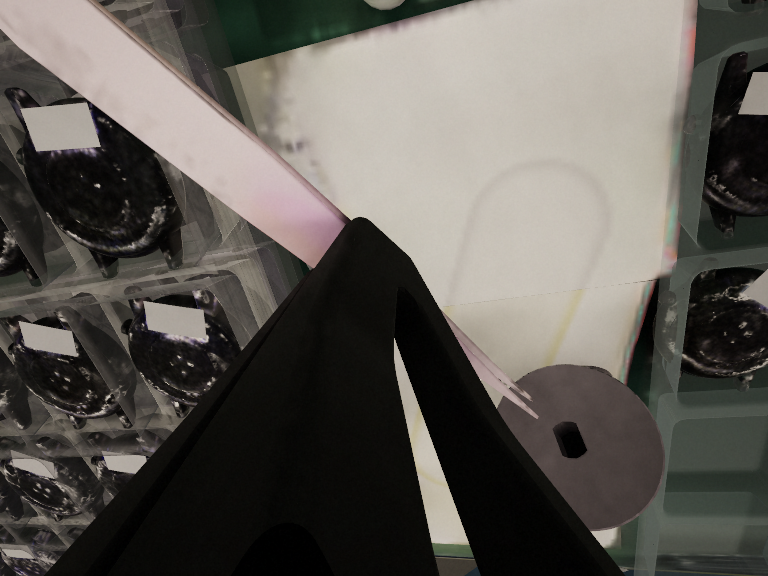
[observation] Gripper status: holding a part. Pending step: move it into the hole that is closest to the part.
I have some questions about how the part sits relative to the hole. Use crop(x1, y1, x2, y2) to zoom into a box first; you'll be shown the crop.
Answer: crop(470, 330, 640, 500)
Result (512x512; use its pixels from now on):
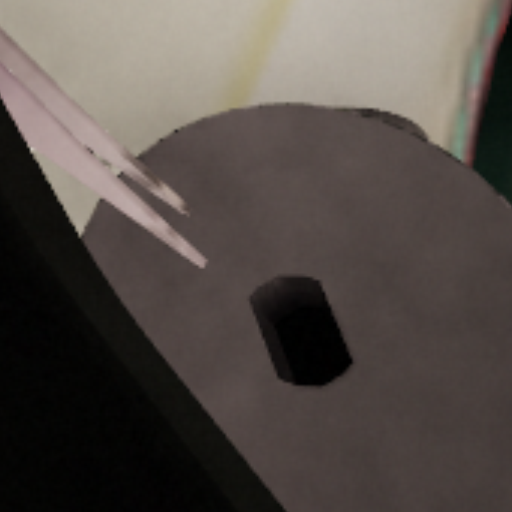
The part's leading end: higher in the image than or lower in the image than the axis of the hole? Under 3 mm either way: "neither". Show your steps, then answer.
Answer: Leading end at (194, 236), hole at (299, 330)
Gap along the axis ≈ 16.3 mm
Pushed straight in, it lands at (225, 270)
Its miss has a component of 66.3 px up in the image
Scale that way ≈ 11.07 px/mm
Offset = 66.3 / 11.07 = 6.0 mm
=> higher
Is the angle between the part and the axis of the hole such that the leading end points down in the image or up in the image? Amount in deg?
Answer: down, 13°
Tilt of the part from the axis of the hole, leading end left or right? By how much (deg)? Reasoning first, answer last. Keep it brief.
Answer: Leading end at (194, 236)
20 mm back along its center line: (72, 138)
If it were straight, that would be at (143, 180)
The difference has a component of 66.3 px left
At about 13.07 px/mm, that's 66.3 / 13.07 = 5.1 mm
Its rear end leans asin(5.1 / 20) = 15° that way, so its leading end points right
=> right, 15°
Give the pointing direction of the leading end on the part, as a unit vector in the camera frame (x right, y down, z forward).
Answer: [0.68, 0.54, 0.50]
